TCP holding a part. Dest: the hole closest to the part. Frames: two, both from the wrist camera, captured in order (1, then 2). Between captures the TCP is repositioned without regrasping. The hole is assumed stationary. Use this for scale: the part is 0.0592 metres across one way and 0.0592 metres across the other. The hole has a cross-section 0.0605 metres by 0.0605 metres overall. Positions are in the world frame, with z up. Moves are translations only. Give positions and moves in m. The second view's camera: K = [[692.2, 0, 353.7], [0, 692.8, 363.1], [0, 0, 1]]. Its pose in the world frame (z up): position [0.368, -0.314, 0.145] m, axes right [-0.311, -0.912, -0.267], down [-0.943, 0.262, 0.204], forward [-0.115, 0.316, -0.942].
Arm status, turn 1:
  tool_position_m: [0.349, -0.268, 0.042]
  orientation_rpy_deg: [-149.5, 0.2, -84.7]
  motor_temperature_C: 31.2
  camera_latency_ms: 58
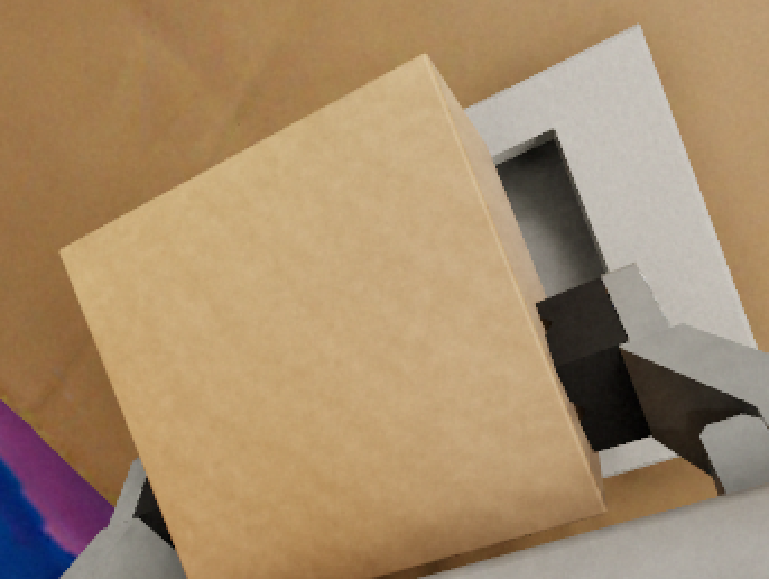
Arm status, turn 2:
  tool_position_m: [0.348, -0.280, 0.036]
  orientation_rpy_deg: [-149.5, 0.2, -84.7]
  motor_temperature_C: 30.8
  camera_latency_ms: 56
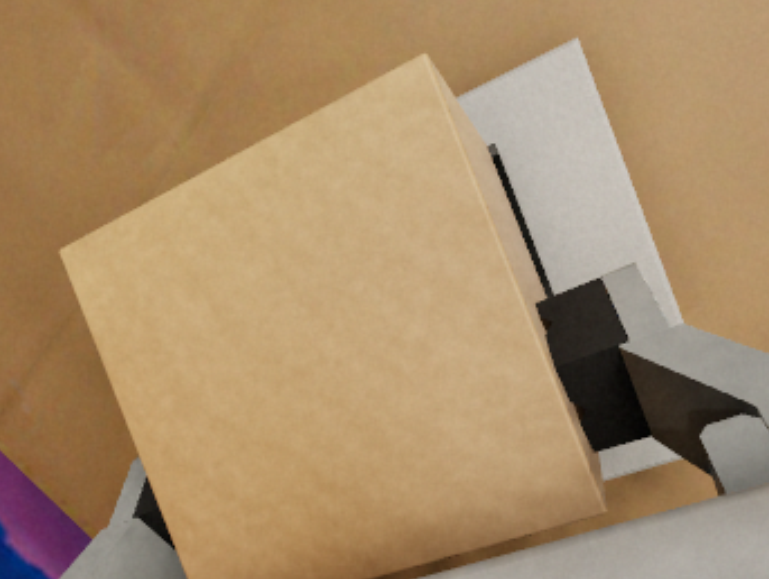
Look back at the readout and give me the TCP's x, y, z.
[0.348, -0.280, 0.036]

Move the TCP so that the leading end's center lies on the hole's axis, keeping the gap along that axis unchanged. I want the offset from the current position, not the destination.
[0.000, -0.001, 0.000]

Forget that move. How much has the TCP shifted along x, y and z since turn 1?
[-0.001, -0.012, -0.006]
